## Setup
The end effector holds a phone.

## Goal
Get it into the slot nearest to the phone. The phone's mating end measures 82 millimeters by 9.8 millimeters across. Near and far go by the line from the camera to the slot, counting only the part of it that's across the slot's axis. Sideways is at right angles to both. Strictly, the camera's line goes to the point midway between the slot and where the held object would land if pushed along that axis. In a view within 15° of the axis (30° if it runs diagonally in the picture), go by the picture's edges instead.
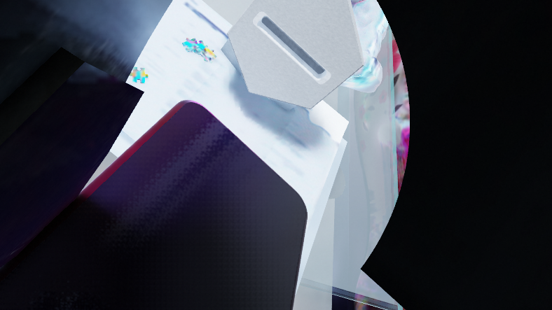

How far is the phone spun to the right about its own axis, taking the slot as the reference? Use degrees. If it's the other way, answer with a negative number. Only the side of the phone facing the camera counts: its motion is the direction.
1

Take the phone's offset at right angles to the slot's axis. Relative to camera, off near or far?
Near

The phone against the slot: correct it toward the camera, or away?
away
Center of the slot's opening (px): (291, 48)
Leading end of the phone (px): (246, 152)
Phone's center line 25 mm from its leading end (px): (230, 184)
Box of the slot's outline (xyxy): [255, 13, 328, 81]
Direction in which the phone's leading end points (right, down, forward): [0.34, -0.44, 0.83]
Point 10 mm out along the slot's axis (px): (290, 51)

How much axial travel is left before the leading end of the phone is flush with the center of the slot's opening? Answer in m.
Can't tell exactly at this size: probably 0.1690 to 0.2030 m. A closer look would help.
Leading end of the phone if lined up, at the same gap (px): (234, 152)
